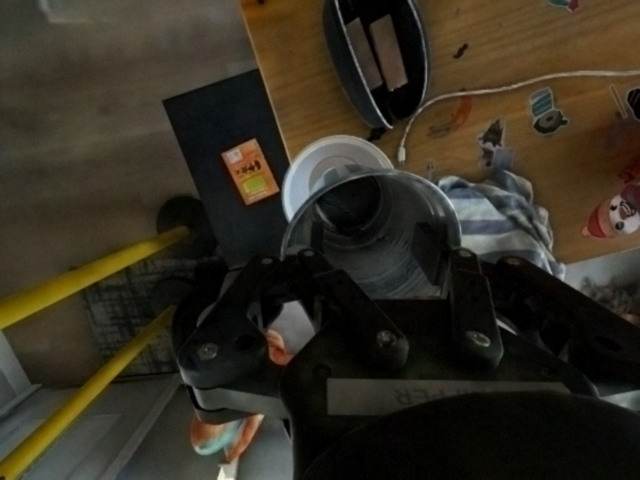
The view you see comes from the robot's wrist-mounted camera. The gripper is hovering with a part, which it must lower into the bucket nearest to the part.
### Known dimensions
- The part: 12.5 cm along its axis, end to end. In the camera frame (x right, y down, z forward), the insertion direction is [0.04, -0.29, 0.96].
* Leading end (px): (346, 198)
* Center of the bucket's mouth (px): (339, 198)
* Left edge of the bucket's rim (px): (284, 197)
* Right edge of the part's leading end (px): (379, 197)
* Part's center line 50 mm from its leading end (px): (352, 215)
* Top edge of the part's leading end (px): (347, 164)
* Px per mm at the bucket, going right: 1.0
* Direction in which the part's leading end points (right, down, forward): [-0.01, -0.42, 0.91]

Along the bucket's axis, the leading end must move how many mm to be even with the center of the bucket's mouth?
Unclear when looking along the axis: about 0 to 15 mm. A look from the side would settle it.
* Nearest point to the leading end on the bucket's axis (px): (340, 198)
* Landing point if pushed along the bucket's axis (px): (345, 197)
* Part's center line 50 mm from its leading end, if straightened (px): (349, 206)

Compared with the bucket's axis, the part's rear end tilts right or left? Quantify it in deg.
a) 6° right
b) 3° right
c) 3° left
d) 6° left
b

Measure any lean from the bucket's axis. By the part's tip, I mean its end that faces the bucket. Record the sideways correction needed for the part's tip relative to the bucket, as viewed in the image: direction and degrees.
Right, 3°

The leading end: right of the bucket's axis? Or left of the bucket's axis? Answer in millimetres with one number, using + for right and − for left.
5.9

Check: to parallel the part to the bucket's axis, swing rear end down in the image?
No

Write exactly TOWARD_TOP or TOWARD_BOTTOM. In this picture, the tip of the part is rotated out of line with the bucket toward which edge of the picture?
TOWARD_TOP

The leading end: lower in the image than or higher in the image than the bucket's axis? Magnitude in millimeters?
Higher, 0.8 mm
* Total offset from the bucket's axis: 6.0 mm
